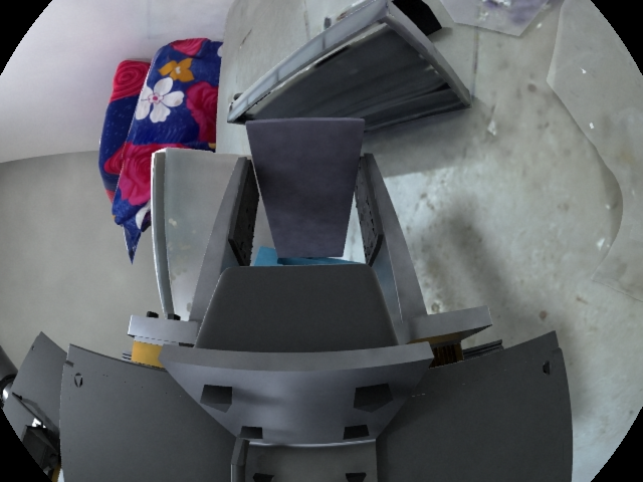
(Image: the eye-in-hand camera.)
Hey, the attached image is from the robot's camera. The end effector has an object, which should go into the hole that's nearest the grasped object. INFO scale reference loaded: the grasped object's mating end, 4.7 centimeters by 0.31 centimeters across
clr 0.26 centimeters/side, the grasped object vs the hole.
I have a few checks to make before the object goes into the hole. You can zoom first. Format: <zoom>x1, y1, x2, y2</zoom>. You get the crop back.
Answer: <zoom>190, 60, 440, 310</zoom>
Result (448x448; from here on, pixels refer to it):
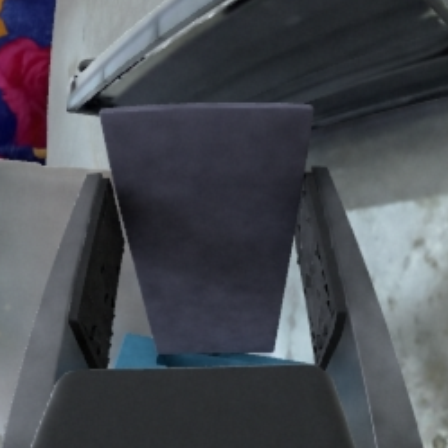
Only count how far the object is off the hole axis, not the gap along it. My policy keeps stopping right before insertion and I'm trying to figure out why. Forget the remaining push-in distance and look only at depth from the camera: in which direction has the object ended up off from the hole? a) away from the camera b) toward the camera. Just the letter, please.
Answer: a
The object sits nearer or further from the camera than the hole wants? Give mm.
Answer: Further, 5.2 mm.
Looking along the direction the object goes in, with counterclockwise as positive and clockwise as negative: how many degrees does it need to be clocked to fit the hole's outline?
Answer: -12°
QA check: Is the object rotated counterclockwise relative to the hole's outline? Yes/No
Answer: Yes
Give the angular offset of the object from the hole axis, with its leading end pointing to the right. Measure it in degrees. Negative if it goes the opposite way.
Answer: 0
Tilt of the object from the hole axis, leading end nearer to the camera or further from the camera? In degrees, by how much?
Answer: 0°
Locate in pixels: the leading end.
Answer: (215, 351)
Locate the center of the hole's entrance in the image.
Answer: (220, 366)
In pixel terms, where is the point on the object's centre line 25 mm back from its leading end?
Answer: (213, 316)
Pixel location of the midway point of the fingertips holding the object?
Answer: (207, 206)
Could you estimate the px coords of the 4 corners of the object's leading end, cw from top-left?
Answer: (157, 349), (273, 347), (273, 353), (157, 354)
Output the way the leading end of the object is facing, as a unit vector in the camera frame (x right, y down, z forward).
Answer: [-0.02, 0.54, 0.84]
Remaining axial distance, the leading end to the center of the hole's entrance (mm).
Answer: 3.1 mm
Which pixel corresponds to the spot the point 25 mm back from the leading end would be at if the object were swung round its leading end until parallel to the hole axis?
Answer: (213, 316)
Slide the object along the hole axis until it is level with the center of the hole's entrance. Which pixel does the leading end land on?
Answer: (215, 354)
